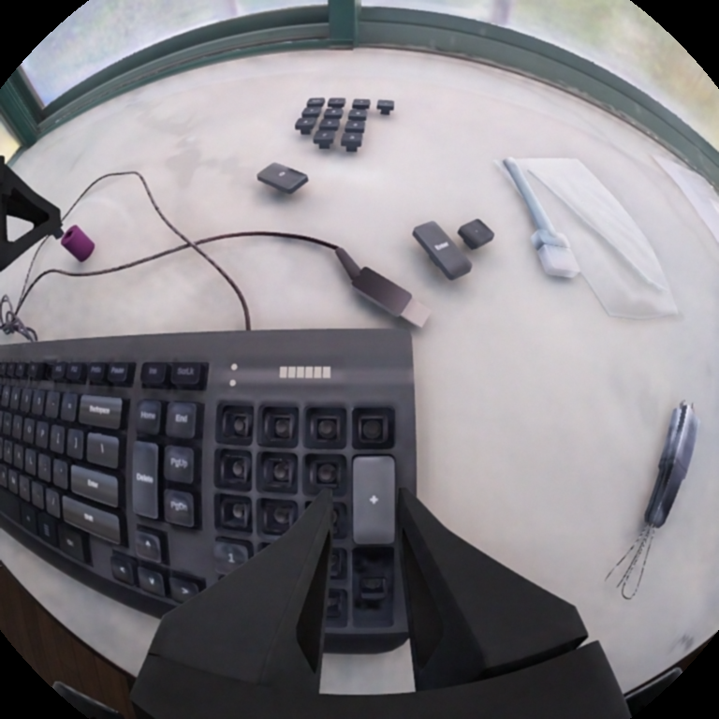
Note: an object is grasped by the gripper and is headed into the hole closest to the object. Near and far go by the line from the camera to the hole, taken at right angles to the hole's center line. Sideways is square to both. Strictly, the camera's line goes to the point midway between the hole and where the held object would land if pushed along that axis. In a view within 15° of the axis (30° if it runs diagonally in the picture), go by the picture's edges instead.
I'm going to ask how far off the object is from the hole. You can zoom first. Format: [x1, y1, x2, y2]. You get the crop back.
[10, 190, 110, 290]
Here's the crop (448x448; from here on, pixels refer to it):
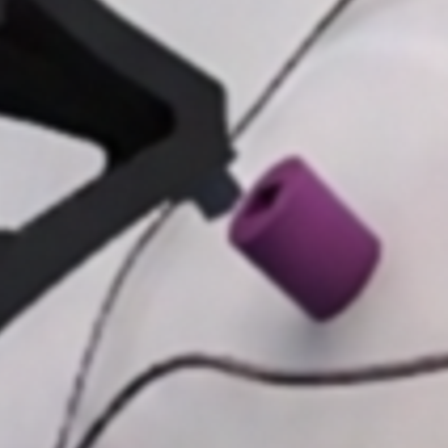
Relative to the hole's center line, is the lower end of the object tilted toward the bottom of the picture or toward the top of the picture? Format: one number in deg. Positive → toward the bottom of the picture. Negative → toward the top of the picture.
7
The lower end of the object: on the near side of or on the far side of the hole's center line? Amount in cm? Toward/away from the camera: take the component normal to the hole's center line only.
Unclear from this view: probably between 0.40 cm to the near side and 0.70 cm to the far side. I'd look again from closer, or from another side.
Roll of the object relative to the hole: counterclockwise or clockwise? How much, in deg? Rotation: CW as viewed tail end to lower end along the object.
Hard to tell from this view: probably between 29° clockwise and 12° counterclockwise. I'd look again from closer, or from another side.
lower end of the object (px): [226, 207]
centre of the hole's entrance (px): [264, 199]
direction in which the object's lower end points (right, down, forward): [0.01, 0.46, 0.89]
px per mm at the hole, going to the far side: 1.9
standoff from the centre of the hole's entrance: 0.49 cm
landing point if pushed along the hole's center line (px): [242, 222]
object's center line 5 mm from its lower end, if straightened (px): [210, 191]
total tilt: 9°
